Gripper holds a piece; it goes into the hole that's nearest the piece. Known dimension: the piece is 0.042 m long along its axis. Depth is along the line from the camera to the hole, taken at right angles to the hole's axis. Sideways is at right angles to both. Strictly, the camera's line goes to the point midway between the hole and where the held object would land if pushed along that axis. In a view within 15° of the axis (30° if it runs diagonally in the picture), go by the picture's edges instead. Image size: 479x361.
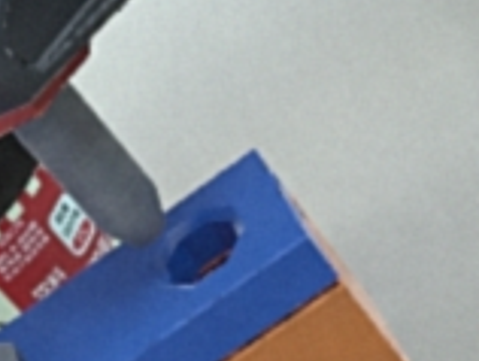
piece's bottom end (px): (150,234)
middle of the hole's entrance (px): (196,246)
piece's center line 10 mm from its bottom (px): (91,164)
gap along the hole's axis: 4.6 mm
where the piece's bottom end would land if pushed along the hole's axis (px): (175,263)

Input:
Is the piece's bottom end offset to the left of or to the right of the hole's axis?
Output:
left

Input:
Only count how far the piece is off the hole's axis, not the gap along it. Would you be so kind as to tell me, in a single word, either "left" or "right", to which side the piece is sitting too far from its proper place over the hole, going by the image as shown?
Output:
left
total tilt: 1 degree
